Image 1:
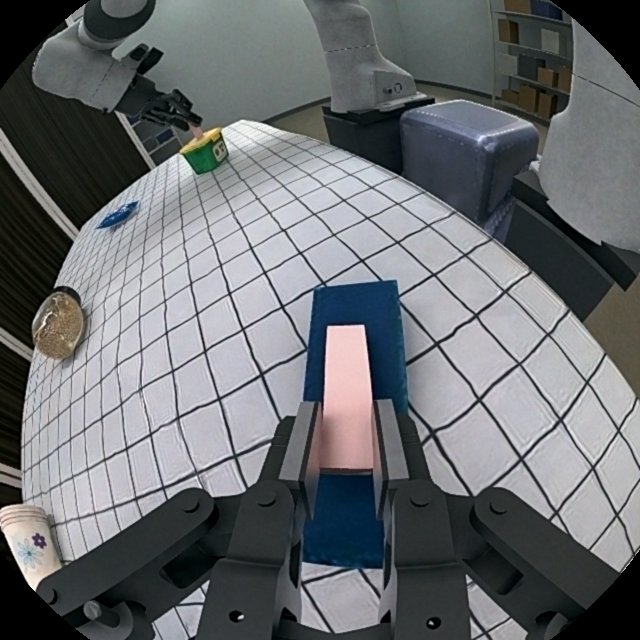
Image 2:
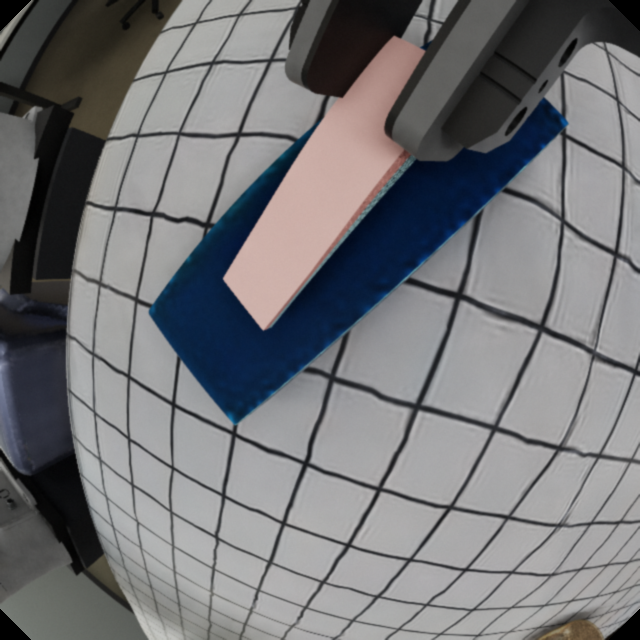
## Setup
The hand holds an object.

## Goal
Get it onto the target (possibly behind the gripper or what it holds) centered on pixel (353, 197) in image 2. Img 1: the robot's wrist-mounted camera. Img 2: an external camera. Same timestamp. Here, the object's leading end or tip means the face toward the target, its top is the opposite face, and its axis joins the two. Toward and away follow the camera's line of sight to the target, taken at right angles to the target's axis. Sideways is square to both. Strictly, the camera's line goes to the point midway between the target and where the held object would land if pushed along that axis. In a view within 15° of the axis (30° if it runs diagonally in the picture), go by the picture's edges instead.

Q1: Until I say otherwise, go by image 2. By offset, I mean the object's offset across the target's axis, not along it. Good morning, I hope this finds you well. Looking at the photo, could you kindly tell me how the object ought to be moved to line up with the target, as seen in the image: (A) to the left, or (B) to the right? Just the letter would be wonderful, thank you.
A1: B
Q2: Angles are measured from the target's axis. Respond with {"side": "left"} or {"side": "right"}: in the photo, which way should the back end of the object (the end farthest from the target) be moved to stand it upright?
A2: {"side": "right"}
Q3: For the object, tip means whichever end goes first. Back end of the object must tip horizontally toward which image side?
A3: Right
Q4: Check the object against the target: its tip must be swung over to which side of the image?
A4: Left
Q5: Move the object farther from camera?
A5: Yes
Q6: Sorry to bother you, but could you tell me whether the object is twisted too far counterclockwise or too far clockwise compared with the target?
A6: Counterclockwise
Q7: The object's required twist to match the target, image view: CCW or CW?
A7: CW
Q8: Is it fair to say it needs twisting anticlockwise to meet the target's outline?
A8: No
